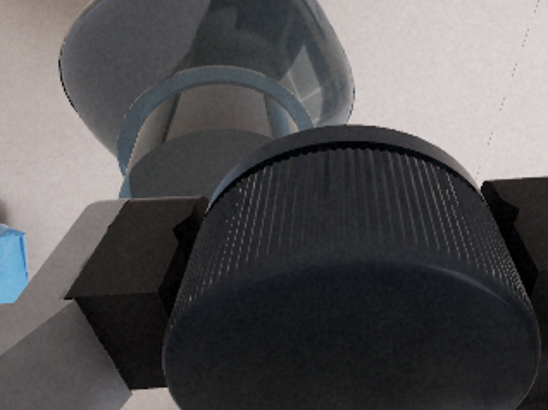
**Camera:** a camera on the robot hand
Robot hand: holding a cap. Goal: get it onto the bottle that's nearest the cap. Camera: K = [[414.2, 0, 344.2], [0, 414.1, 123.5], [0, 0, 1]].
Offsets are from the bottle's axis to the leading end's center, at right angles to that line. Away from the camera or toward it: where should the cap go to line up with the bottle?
Away from it
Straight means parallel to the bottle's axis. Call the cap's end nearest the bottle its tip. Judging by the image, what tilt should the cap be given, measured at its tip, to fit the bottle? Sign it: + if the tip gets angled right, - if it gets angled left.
-12°
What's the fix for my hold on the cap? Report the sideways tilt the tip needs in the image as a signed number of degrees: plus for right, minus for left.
-12°
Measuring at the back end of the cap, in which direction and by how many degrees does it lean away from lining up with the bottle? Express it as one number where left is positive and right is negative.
+12°
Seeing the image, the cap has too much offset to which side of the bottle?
The right
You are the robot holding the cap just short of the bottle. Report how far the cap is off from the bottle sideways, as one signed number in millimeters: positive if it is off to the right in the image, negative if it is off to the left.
+18 mm
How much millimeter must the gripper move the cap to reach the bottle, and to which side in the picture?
18 mm to the left
